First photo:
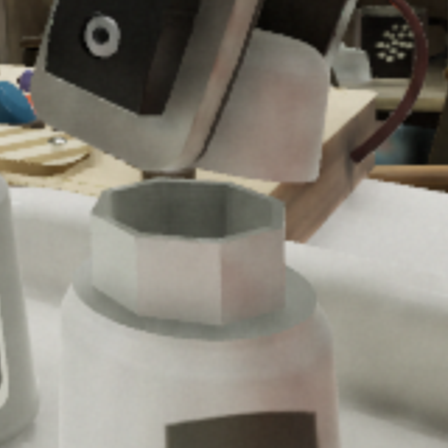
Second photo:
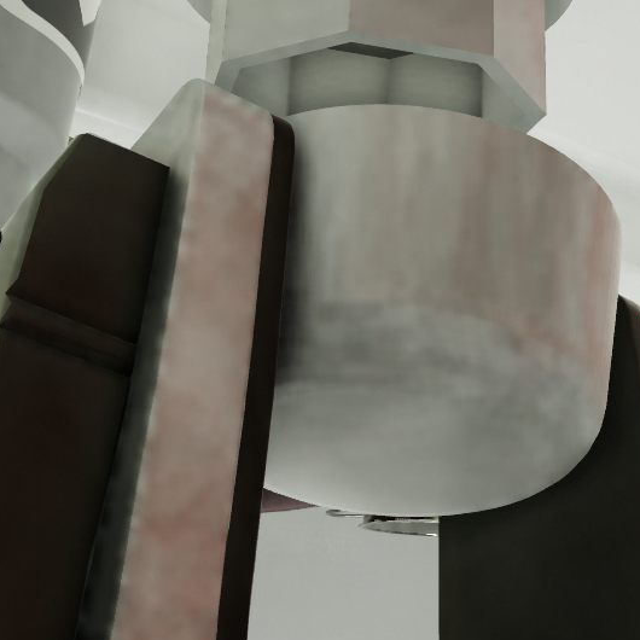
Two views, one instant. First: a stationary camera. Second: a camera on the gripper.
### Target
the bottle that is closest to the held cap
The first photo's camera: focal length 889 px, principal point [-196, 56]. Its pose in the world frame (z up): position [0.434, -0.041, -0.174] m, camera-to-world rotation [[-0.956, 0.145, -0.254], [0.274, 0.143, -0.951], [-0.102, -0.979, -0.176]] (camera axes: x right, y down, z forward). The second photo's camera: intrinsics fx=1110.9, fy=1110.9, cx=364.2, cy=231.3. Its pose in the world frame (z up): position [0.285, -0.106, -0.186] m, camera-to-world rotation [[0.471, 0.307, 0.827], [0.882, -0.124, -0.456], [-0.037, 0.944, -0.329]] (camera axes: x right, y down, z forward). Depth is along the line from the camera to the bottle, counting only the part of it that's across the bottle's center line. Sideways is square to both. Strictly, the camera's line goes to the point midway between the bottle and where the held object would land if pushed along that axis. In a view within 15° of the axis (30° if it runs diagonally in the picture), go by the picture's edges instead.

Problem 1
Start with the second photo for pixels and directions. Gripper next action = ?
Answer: Swing the held cap's back end 3° to the right and 15° further from the camera, pivoting on its leading end. Move the held cap 2.4 mm to the left. Then guide it straight on.
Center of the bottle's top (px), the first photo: [186, 207]
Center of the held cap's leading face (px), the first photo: [186, 140]
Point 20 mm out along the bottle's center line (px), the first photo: [182, 69]
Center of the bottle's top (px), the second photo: [370, 117]
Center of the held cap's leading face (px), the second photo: [398, 249]
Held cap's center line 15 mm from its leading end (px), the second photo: [382, 438]
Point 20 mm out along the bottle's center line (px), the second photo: [360, 375]
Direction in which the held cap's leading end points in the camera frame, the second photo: [0.09, -0.82, 0.56]
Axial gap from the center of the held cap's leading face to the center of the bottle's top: 10.5 mm
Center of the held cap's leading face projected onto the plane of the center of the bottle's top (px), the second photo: [402, 118]
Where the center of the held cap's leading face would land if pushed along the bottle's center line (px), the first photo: [188, 213]
